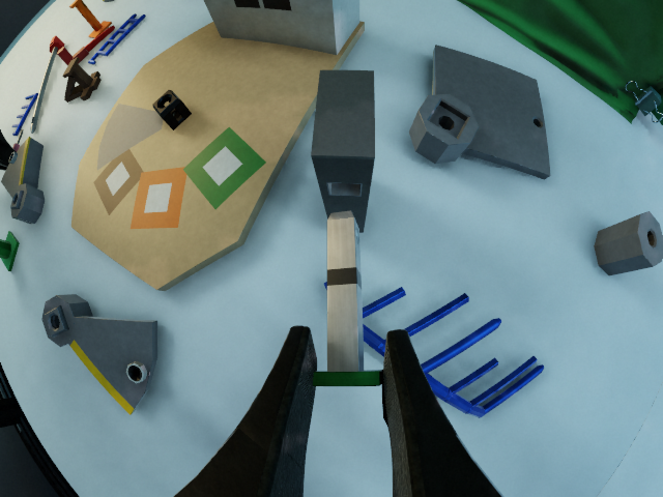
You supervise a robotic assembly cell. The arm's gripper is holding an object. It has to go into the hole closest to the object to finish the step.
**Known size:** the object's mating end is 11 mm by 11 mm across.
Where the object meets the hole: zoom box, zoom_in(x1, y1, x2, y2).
zoom_in(230, 140, 430, 340)
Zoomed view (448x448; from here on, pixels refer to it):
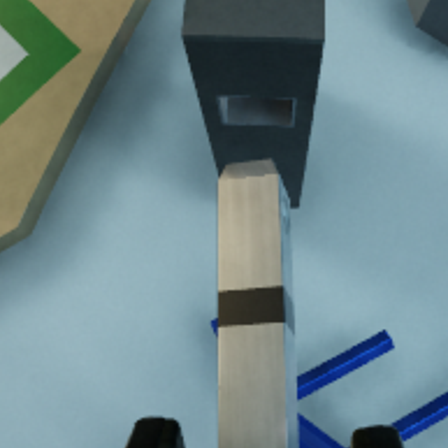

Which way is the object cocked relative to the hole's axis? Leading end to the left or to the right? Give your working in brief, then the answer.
Leading end at (253, 171)
30 mm back along its center line: (257, 332)
If it were straight, that would be at (245, 337)
The difference has a component of 12.0 px to the right
At about 5.91 px/mm, that's 12.0 / 5.91 = 2.0 mm
Its tail end leans asin(2.0 / 30) = 4° that way, so its leading end points to the left
=> left

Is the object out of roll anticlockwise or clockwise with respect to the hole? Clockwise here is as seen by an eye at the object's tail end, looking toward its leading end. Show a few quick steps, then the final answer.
Across its leading end, its midline runs from (229, 174) to (278, 168)
Matched to the hole, that would run from (228, 172) to (279, 170)
So it's rolled about 11° anticlockwise
=> anticlockwise

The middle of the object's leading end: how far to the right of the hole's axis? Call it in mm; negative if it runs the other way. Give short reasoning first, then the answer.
Leading end at (253, 171), hole at (257, 111)
Gap along the axis ≈ 10.6 mm
Pushed straight in, it lands at (256, 116)
Its miss has a component of 0.4 px to the left
Scale that way ≈ 5.43 px/mm
Offset = 0.4 / 5.43 = 0.1 mm
=> -0.1

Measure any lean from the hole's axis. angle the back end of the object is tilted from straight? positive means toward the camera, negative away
+11°

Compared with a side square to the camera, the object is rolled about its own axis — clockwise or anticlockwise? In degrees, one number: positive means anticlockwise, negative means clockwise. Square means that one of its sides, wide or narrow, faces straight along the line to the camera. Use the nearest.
11

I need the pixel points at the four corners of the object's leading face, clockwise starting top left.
(222, 162), (274, 156), (283, 179), (234, 185)

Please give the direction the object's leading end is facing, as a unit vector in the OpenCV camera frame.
[-0.01, -0.93, 0.37]

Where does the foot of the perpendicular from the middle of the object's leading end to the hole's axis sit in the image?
(254, 167)
